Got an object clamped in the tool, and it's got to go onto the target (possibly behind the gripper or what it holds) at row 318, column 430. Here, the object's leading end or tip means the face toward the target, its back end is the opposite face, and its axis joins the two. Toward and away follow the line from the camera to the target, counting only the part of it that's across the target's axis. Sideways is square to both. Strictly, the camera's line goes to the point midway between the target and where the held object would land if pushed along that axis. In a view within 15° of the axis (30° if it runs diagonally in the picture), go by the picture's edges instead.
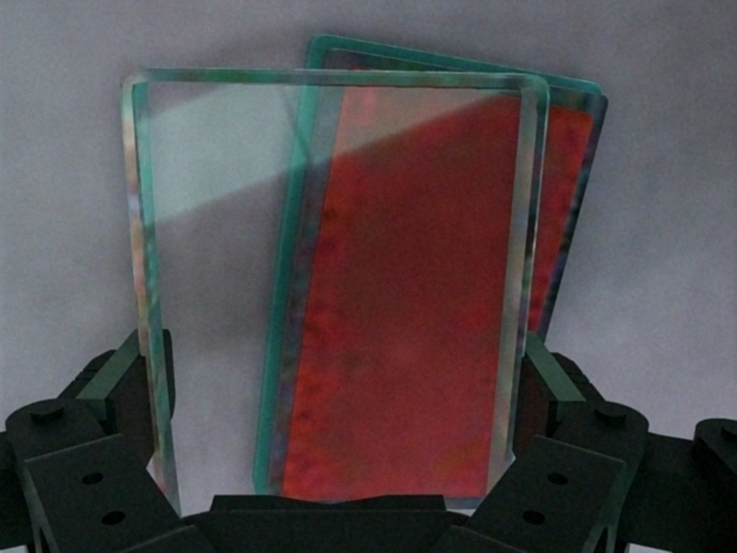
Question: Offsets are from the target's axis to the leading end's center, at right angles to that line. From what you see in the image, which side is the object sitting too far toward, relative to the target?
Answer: The left
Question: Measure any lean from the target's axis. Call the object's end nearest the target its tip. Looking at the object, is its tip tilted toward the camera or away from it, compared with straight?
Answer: away
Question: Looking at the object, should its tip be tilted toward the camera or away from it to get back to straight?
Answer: toward
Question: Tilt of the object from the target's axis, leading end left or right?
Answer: Right
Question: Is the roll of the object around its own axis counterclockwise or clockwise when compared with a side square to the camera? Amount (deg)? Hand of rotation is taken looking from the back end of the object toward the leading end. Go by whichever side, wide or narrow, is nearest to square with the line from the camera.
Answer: Counterclockwise, 1 deg
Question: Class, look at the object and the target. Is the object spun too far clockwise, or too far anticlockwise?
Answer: anticlockwise
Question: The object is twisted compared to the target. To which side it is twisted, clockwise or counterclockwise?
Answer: Counterclockwise
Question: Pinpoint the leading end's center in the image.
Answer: (333, 375)
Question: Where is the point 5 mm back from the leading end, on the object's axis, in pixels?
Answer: (333, 386)
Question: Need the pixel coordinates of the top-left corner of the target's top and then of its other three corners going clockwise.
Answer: (333, 42), (618, 98), (498, 511), (260, 517)
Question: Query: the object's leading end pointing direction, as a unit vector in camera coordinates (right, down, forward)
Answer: [-0.04, -0.32, 0.95]
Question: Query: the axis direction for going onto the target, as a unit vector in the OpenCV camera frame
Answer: [-0.25, -0.35, 0.91]
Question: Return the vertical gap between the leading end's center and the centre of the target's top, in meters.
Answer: 0.0196 m
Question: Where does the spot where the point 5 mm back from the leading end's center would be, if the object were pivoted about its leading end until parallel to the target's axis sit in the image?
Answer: (338, 387)
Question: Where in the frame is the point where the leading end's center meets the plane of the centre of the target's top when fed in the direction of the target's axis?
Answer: (318, 337)
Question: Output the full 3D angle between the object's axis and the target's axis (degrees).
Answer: 12 deg
